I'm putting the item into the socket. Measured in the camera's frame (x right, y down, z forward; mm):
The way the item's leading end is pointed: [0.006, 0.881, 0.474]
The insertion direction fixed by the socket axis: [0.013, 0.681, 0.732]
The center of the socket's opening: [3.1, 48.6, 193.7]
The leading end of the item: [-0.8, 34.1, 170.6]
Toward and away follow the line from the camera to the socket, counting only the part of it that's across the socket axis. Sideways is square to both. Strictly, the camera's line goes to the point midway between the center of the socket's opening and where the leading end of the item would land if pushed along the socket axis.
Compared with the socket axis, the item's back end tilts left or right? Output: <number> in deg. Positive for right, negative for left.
1
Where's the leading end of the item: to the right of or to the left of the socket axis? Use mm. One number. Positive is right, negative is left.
-3.6
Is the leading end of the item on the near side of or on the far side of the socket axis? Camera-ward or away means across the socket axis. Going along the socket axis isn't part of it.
near side
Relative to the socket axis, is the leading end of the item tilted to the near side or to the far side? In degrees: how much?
19° to the near side
